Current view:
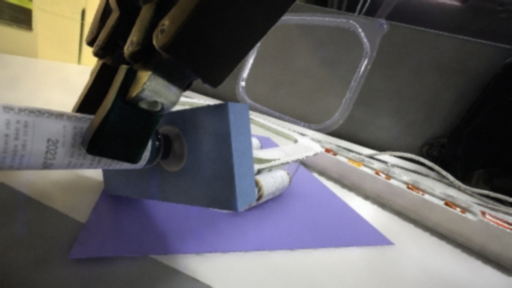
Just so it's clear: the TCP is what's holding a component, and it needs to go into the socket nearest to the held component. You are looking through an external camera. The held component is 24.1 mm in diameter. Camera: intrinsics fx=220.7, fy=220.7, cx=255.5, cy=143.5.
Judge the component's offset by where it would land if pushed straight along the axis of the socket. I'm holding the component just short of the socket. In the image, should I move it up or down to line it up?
down
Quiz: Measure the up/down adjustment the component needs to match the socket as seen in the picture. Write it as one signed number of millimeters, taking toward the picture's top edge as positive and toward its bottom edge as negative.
-1.3 mm
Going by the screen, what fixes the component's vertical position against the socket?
Bring it lower
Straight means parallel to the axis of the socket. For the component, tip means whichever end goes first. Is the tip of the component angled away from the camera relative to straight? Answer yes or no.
no
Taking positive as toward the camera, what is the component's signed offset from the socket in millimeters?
-1.4 mm
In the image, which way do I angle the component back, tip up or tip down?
Tip up
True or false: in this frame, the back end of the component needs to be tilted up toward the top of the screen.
False
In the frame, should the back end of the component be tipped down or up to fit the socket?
down
